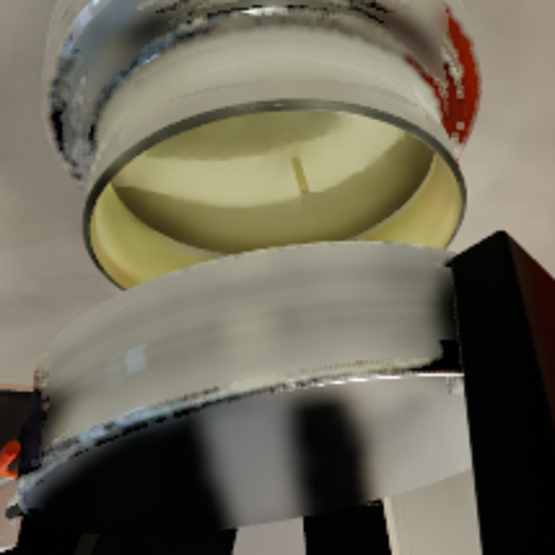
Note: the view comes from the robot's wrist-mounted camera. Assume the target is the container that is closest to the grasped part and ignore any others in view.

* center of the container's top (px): [284, 240]
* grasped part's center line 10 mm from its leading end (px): [303, 446]
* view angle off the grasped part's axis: 70 degrees
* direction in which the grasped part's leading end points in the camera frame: [-0.17, -0.73, 0.66]
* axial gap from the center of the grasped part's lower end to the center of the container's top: 18.9 mm
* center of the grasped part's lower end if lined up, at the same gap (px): [295, 360]
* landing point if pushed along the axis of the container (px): [283, 249]
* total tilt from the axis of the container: 2 degrees
